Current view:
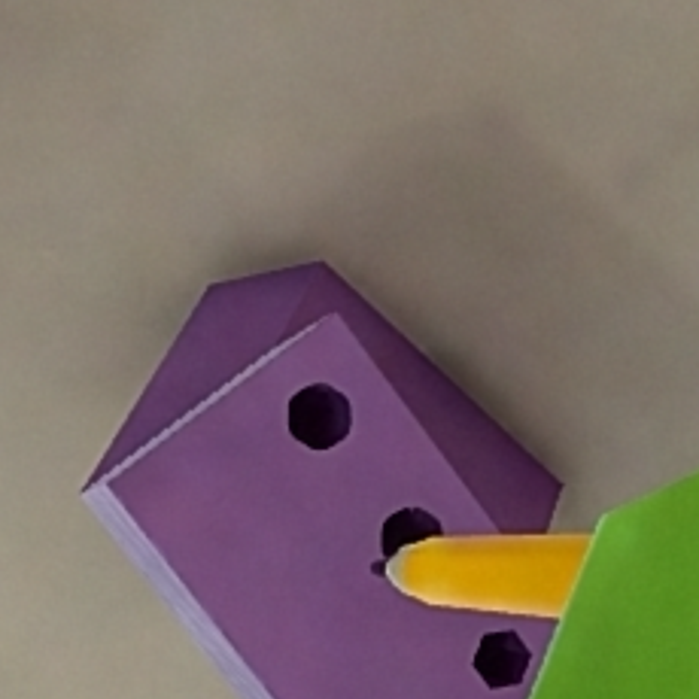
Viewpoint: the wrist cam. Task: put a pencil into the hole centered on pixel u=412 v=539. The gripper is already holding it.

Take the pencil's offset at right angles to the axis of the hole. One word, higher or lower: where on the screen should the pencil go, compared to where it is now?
higher

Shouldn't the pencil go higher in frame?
Yes

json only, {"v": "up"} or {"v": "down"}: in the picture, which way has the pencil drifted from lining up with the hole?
{"v": "down"}

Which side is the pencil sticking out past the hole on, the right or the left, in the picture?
left

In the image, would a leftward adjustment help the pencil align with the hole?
No

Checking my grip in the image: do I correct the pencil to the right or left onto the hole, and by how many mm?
Right, 8.4 mm
